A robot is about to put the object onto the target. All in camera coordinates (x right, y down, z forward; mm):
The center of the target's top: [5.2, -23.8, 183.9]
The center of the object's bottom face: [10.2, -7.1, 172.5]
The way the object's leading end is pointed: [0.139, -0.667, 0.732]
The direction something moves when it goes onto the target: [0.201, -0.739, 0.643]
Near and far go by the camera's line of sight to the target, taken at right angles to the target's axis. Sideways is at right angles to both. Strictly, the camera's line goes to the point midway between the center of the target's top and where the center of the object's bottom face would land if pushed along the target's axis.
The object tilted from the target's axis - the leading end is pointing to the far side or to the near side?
Far side

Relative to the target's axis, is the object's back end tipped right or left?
Right

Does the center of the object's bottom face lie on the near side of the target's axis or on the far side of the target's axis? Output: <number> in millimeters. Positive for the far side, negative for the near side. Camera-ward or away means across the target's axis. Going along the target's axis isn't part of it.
1.1

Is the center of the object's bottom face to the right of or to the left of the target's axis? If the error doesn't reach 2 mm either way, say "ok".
Right
